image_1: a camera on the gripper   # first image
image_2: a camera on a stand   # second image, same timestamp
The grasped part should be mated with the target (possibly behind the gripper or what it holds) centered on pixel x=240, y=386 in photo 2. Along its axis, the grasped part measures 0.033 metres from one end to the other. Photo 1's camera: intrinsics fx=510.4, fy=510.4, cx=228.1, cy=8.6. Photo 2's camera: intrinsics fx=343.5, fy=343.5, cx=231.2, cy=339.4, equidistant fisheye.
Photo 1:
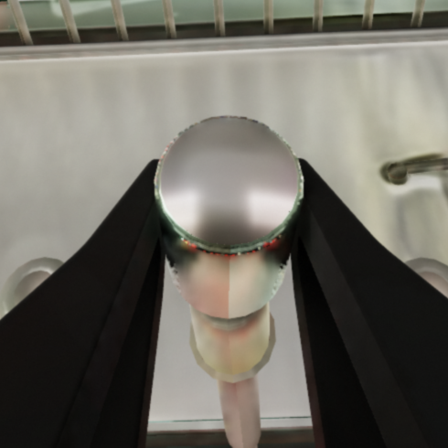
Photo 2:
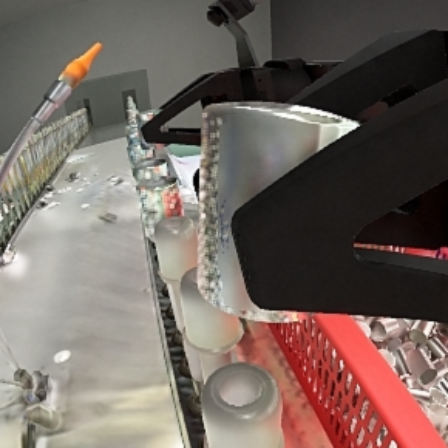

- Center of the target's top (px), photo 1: (227, 285)
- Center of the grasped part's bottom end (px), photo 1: (227, 250)
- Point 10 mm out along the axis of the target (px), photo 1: (225, 265)
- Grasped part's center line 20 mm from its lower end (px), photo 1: (228, 207)
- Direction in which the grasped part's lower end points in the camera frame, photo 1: [-0.01, 0.72, 0.69]
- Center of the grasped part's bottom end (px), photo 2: (263, 283)
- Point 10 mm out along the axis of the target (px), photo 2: (239, 358)
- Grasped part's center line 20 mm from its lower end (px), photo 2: (276, 181)
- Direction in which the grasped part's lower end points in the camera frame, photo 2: [-0.07, 0.78, 0.62]
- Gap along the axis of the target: 27.4 mm
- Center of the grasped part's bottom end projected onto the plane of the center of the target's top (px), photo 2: (261, 376)
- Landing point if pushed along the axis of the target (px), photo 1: (233, 309)

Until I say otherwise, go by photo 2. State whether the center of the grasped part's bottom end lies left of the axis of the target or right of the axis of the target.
Right

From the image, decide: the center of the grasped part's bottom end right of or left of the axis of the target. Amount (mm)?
5.1 mm right

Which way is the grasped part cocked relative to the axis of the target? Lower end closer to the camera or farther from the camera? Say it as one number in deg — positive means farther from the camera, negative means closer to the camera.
-5.5

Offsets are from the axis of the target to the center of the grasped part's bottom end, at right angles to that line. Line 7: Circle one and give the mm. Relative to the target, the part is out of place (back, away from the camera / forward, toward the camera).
Back, away from the camera, 3.2 mm

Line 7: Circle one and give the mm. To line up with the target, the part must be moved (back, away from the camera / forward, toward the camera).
Forward, toward the camera, 3.2 mm
